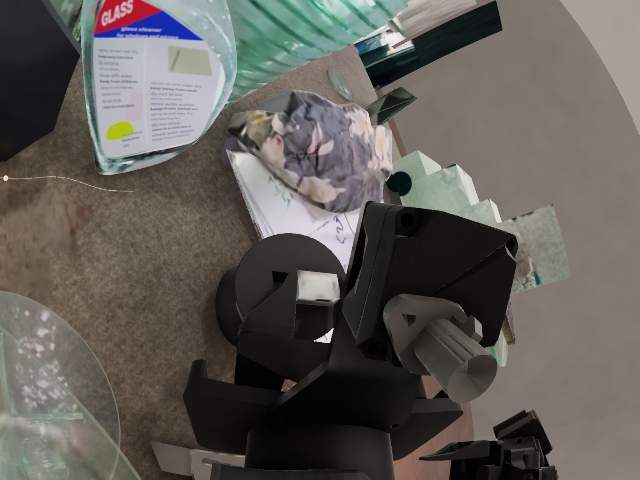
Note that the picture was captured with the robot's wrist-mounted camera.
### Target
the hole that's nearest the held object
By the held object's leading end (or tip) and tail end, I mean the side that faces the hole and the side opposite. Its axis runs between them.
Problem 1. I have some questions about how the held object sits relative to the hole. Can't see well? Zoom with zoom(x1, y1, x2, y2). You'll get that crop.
zoom(220, 240, 340, 360)
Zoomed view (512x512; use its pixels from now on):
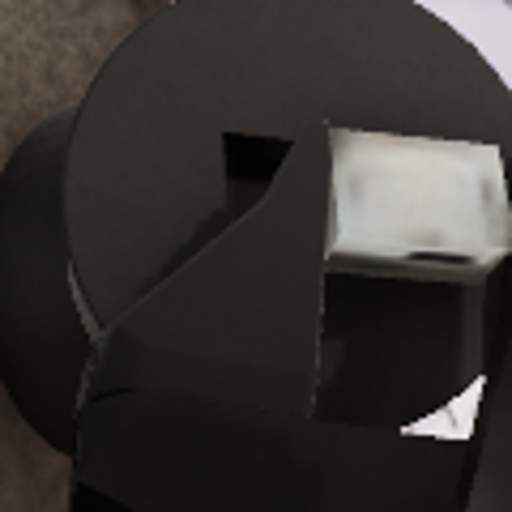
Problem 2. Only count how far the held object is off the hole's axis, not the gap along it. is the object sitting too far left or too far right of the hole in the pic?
too far right
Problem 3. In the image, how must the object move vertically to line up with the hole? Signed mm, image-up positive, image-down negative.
+6.5 mm
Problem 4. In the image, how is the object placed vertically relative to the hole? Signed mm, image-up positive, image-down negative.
-6.5 mm
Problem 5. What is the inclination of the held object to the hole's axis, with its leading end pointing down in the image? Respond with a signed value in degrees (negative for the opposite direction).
+5
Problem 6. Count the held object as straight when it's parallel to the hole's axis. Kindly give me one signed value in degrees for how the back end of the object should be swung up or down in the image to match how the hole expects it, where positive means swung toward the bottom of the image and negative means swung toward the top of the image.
+5°
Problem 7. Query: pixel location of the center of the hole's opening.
(310,194)
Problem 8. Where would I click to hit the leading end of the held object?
(398,229)
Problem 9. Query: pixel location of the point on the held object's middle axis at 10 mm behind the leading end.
(412,206)
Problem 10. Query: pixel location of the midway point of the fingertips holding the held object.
(411,170)
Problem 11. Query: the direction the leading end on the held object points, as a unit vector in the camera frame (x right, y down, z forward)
[-0.22, 0.48, 0.85]
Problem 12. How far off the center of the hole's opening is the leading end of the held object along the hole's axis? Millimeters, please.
7.3 mm
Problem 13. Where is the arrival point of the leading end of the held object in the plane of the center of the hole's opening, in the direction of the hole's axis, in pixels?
(388,240)
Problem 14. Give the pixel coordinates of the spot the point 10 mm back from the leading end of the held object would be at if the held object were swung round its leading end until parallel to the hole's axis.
(413,212)
